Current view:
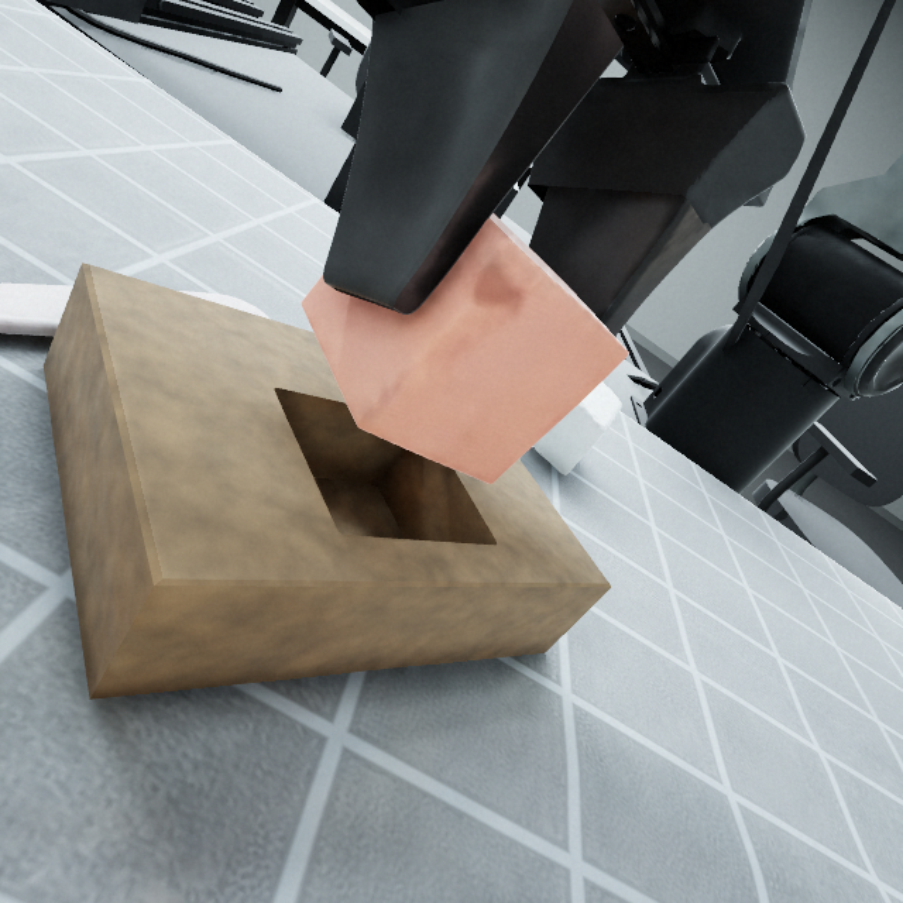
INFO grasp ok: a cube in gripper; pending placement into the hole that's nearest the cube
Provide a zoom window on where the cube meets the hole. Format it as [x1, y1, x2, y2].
[120, 170, 650, 700]
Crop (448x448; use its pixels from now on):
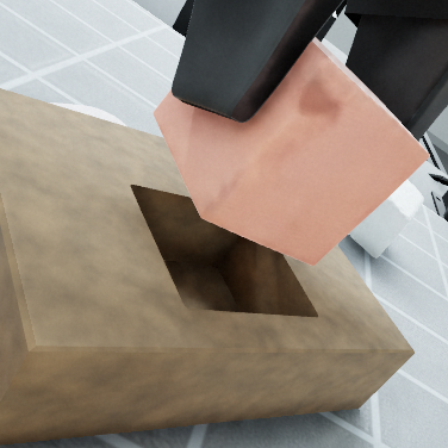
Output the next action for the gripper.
Swing the cube's tail end 8° left and 6° towards the camera, pivoting on its bottom. Roll it 3° counterclockwise, as seen from its tail end. Move the cube 6.1 mm right and 0.9 mm towards the camera. Then slide it straight in.
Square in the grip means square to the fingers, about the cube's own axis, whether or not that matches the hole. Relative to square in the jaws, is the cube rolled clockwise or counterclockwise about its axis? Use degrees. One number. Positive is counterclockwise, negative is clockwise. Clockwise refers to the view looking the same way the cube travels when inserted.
-1
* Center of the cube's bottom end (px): [234, 192]
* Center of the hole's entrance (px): [227, 251]
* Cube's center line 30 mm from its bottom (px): [330, 89]
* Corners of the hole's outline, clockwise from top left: [128, 182], [256, 212], [323, 317], [185, 308]
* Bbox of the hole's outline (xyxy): [128, 182, 323, 317]
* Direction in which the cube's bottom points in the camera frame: [-0.67, 0.67, 0.31]
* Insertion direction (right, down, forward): [-0.55, 0.72, 0.42]
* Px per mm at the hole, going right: 4.4
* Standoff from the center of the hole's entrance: 12.7 mm
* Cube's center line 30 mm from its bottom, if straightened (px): [312, 78]
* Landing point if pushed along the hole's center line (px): [206, 234]
